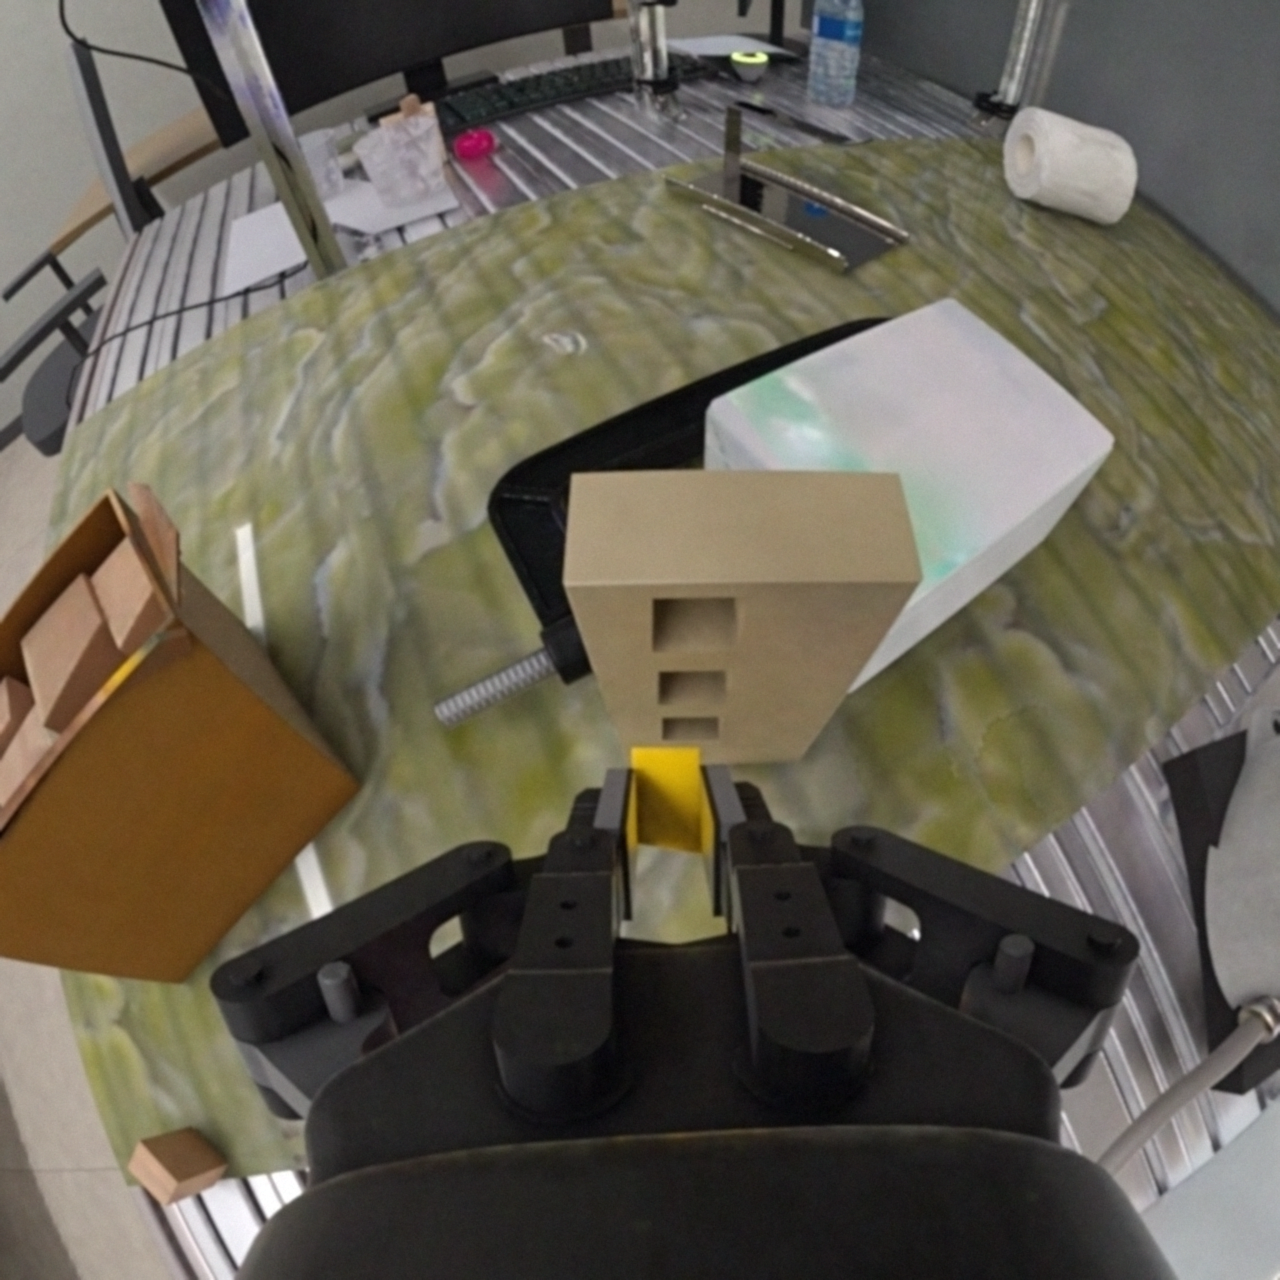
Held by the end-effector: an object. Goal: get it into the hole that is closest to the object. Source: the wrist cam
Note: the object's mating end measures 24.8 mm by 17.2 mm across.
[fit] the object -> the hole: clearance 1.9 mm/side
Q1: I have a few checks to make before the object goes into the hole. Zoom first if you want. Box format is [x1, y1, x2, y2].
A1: [520, 610, 870, 960]
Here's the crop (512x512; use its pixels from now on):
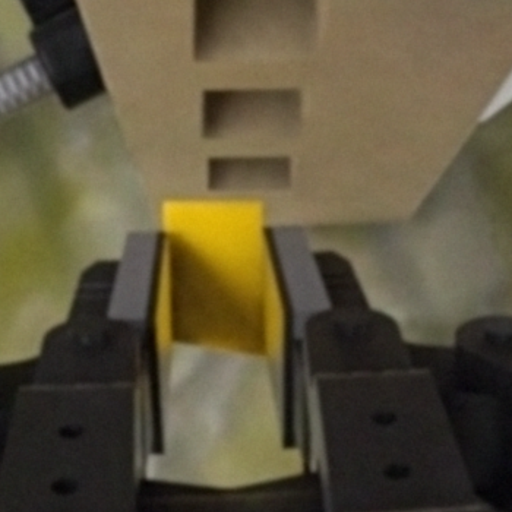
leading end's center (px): (214, 210)
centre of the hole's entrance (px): (253, 115)
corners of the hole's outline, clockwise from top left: (196, 89), (312, 88), (302, 137), (202, 139)
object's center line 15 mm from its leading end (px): (214, 292)
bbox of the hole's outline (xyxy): [196, 88, 312, 139]
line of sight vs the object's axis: 82.5°
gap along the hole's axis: 20.2 mm
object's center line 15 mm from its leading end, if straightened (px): (214, 291)
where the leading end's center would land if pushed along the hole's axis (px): (213, 106)
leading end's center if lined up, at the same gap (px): (255, 216)
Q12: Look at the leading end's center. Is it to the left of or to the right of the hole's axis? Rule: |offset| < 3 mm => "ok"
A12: left
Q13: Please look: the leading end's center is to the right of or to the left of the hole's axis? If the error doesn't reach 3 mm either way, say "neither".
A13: left
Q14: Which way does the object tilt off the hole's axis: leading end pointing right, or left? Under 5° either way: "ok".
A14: ok
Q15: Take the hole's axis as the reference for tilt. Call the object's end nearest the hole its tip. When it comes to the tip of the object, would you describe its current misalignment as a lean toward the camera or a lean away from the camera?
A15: Toward
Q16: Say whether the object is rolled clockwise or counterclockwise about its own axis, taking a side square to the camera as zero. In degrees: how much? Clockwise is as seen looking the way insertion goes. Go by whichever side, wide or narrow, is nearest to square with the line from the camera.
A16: 0.6° counterclockwise
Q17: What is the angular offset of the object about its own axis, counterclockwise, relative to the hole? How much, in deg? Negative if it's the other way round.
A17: -0.7
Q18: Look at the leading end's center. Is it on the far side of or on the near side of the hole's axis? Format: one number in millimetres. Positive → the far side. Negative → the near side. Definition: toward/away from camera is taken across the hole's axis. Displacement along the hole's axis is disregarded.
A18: -5.6
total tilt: 6.4°
